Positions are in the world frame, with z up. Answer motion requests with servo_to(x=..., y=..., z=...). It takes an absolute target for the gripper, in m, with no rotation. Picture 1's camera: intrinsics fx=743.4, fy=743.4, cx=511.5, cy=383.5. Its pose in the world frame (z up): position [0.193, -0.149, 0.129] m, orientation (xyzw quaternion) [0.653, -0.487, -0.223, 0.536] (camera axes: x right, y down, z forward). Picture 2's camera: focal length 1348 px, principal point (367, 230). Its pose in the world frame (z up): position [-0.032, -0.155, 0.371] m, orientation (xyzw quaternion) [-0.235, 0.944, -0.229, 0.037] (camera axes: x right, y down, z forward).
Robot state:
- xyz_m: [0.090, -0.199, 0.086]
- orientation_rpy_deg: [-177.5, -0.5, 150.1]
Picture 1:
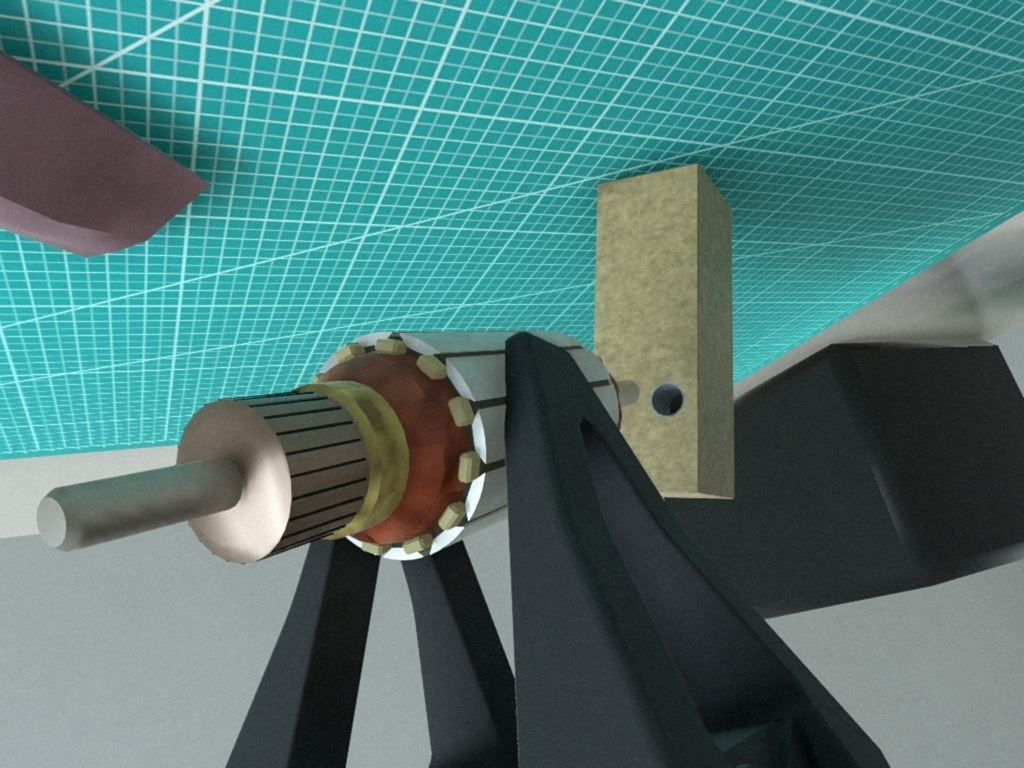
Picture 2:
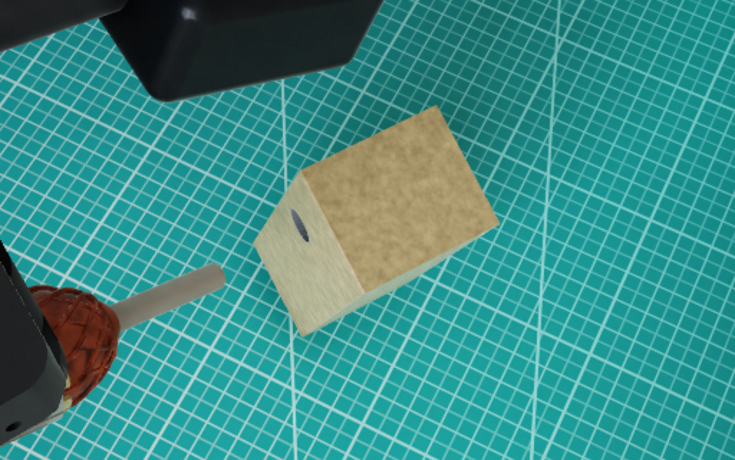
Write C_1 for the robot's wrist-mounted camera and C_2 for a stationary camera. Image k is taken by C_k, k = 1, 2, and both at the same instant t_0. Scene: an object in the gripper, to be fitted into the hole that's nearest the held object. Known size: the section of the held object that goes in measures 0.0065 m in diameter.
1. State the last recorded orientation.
[-177.5, -0.5, 150.1]
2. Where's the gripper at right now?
[0.090, -0.199, 0.086]
